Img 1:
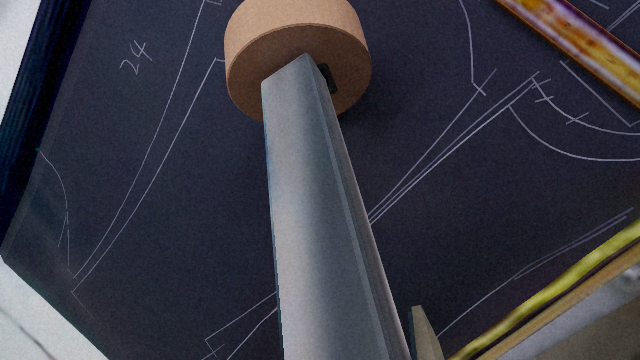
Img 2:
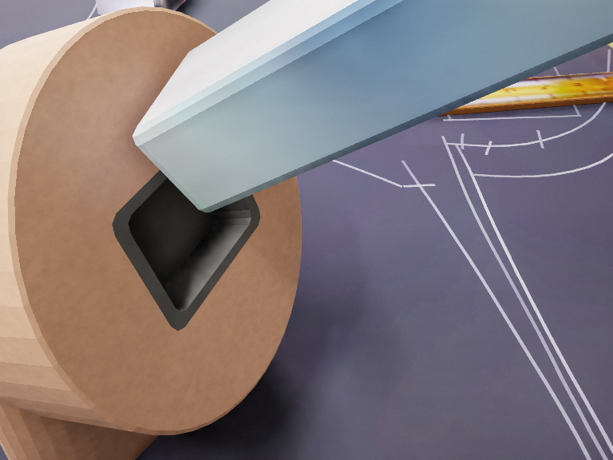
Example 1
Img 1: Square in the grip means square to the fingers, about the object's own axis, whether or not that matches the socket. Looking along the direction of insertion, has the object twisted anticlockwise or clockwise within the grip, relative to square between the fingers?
clockwise
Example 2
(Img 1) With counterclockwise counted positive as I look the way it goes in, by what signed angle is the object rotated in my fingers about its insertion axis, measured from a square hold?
-2°
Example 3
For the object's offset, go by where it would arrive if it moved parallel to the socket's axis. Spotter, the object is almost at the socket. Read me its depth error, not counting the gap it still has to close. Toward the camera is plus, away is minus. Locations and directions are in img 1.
+26.3 mm
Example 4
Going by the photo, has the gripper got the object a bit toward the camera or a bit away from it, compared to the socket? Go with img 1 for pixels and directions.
A bit toward the camera, 26.3 mm.
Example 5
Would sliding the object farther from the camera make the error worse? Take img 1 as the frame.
No
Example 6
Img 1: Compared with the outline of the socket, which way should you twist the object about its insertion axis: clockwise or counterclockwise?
Twist it clockwise.
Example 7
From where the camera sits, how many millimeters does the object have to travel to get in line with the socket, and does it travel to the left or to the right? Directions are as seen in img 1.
5.7 mm, to the right
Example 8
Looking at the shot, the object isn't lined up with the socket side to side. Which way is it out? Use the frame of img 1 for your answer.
Left
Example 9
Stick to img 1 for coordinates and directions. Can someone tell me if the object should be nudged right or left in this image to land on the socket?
It should be nudged right.
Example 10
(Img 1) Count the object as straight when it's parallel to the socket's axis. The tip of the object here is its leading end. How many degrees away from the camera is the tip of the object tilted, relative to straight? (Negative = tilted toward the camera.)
15°
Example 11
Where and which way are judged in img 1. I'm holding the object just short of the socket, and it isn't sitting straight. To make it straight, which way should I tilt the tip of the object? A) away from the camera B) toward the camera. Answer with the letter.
B
